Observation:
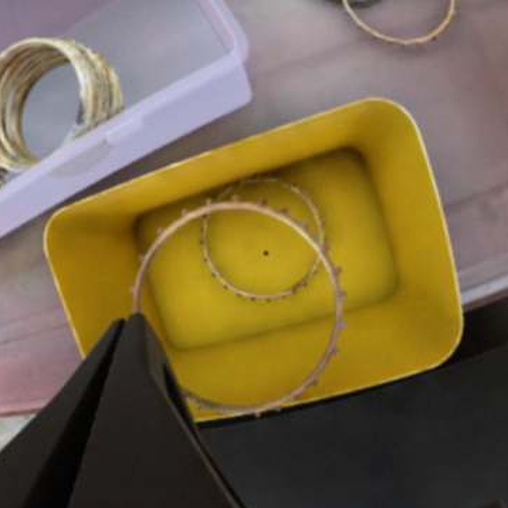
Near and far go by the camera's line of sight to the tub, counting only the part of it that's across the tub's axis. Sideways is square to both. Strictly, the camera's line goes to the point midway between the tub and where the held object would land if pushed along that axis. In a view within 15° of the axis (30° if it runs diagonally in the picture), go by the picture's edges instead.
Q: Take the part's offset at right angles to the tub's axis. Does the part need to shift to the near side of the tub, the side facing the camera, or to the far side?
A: near

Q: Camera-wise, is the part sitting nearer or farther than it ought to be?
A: farther

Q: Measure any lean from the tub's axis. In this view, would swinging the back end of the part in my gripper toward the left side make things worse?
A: Yes

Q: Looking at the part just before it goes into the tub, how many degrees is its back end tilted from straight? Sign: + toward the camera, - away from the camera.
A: +6°
